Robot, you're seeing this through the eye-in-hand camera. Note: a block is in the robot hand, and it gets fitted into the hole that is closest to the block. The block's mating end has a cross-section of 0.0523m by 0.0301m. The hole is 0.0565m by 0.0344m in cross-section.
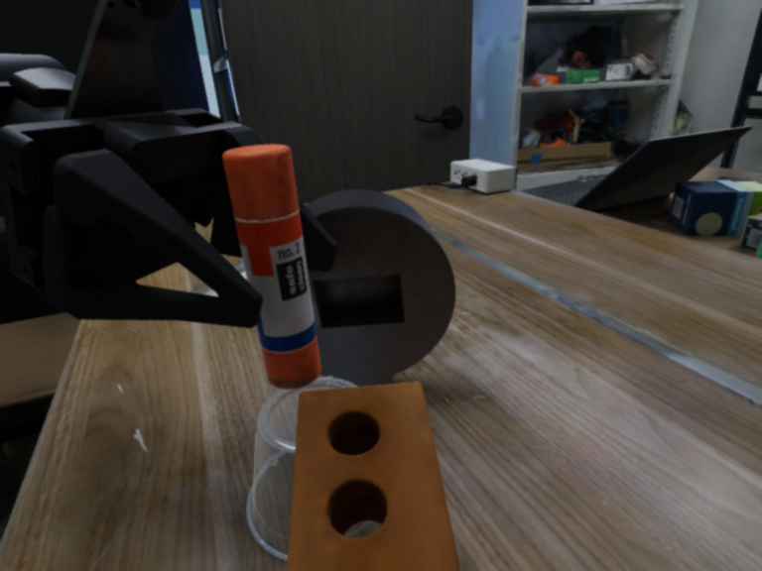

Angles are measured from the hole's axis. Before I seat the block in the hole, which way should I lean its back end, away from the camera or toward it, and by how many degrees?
Toward the camera, by 14 degrees.
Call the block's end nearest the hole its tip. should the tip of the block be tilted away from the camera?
yes
